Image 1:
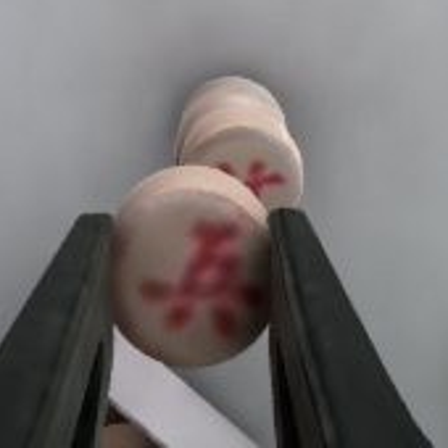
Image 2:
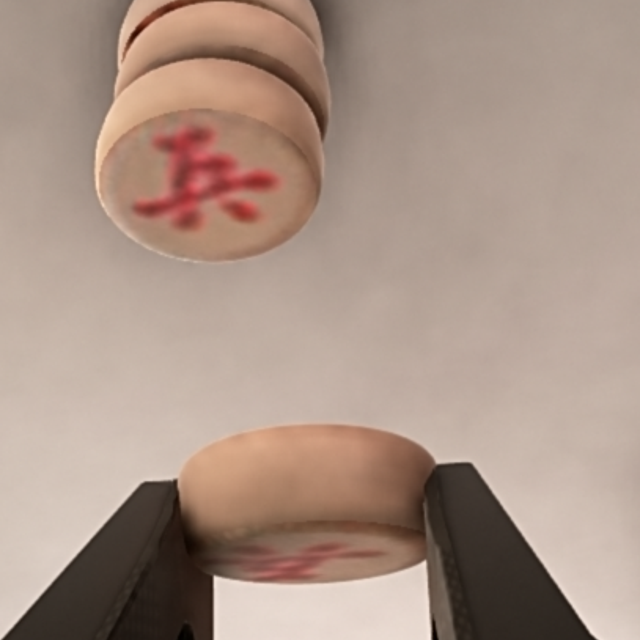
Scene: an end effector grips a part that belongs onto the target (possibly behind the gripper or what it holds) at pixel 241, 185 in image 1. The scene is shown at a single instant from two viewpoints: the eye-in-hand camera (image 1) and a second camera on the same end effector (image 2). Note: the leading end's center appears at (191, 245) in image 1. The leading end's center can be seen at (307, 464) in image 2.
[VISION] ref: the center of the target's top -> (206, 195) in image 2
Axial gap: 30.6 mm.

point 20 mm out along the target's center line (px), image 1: (250, 249)
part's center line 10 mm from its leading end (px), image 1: (190, 280)
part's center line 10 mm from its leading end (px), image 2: (311, 560)
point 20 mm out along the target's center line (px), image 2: (195, 337)
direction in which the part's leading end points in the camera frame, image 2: [-0.04, -0.92, 0.40]
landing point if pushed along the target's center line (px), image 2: (306, 238)
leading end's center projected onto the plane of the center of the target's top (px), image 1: (192, 146)
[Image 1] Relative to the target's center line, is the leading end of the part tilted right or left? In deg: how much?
0 degrees
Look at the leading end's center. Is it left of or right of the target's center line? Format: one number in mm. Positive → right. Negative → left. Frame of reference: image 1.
-10
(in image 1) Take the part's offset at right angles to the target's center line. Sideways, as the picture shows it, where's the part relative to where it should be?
Too far left
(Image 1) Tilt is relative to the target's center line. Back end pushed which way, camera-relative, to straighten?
Away from the camera.
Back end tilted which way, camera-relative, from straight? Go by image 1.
Toward the camera.
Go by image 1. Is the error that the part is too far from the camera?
No
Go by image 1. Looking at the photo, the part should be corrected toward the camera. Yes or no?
No
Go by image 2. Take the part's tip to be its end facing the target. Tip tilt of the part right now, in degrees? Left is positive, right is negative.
+2°
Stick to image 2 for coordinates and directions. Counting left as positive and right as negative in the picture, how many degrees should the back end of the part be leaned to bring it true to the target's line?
2°
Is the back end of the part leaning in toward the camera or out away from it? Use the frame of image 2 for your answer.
away
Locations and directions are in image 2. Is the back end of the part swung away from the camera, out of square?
Yes
